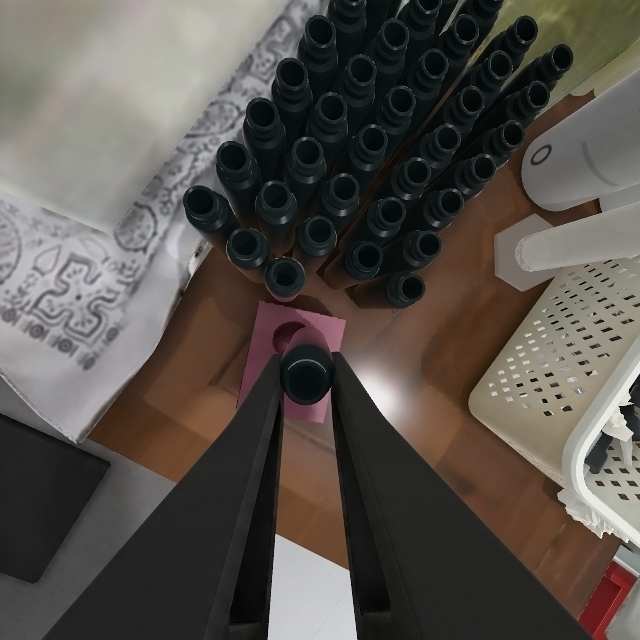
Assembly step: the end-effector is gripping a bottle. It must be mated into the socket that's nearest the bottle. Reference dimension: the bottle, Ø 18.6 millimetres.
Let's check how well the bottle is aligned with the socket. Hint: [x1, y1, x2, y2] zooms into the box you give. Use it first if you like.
[230, 270, 370, 410]
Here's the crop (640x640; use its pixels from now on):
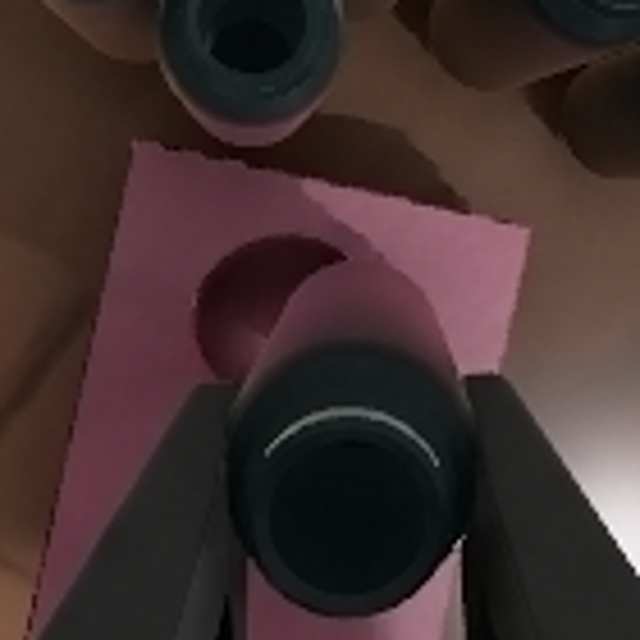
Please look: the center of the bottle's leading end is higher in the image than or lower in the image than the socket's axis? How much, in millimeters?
1 mm lower
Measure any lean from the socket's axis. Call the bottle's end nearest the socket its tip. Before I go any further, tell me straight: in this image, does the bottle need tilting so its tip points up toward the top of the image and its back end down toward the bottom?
No
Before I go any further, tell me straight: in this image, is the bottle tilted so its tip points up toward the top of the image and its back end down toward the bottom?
Yes
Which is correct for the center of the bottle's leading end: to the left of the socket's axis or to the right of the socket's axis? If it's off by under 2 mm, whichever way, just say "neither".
right
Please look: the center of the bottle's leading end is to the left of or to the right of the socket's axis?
right
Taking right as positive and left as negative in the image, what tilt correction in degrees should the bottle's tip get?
-6°
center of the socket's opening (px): (286, 331)
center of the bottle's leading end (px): (359, 339)
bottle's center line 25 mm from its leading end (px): (356, 384)
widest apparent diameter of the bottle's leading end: 162 px
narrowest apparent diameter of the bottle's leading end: 159 px
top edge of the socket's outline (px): (286, 234)
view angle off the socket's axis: 8°
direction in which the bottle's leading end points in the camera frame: [-0.04, -0.07, 1.00]
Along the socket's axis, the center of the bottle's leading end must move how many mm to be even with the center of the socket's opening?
Hard to tell when looking along the axis: roughly 0 to 10 mm. A look from the side would settle it.
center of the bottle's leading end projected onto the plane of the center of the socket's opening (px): (356, 336)
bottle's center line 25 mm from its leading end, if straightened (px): (385, 376)
